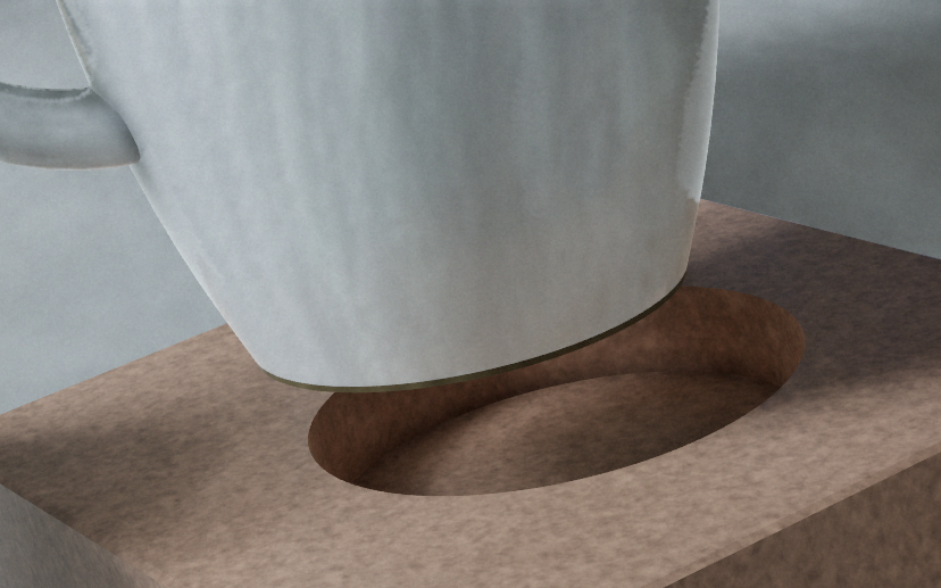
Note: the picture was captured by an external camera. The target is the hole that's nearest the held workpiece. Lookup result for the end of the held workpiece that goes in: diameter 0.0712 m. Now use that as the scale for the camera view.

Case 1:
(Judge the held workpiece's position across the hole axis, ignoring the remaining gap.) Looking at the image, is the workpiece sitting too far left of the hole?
Yes
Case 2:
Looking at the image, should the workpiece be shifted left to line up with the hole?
No
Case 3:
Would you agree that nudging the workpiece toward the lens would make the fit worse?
Yes
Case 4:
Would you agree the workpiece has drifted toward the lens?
Yes
